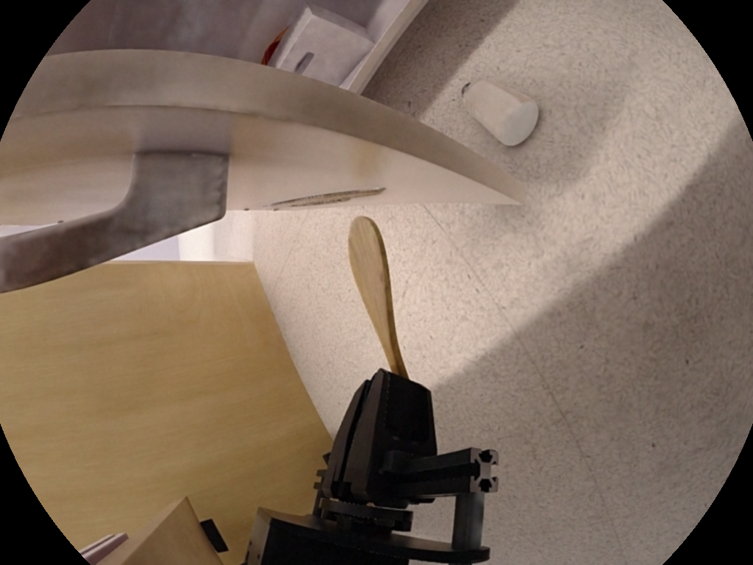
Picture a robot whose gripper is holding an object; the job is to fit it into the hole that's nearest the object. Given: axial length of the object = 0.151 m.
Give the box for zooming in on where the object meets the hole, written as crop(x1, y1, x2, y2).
crop(170, 40, 640, 510)
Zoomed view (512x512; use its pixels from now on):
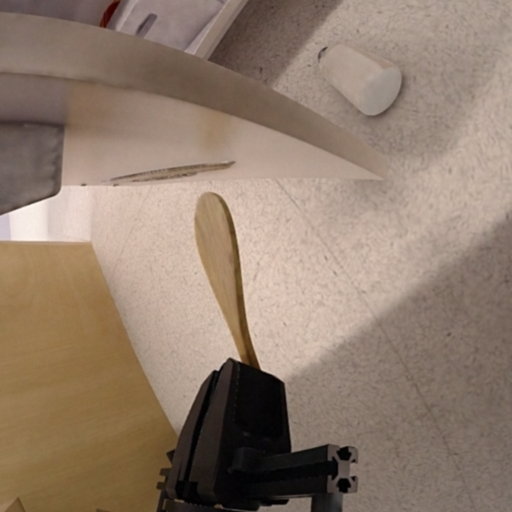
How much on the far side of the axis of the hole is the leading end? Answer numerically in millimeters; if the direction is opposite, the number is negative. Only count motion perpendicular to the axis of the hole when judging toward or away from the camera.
16.1
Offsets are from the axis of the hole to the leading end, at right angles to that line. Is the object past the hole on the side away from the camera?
Yes
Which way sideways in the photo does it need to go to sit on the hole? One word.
left
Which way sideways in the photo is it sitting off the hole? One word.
right
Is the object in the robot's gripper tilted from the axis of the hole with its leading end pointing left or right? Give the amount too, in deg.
1 degree right
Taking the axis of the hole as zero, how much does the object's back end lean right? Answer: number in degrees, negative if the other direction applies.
-1
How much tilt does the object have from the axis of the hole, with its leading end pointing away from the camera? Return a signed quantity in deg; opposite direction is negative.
21
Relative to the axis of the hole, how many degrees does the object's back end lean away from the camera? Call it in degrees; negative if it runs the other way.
-21
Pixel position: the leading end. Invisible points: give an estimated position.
x=203, y=198
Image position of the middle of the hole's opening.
x=142, y=29
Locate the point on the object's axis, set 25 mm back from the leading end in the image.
x=213, y=232
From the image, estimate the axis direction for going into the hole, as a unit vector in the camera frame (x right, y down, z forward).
[-0.30, -0.94, 0.17]
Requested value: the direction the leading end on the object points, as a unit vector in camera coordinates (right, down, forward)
[-0.25, -0.82, 0.51]
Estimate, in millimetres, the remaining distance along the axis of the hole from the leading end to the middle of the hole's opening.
147.8 mm
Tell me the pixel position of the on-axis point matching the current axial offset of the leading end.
x=190, y=189
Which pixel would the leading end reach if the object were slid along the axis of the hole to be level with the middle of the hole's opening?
x=153, y=42
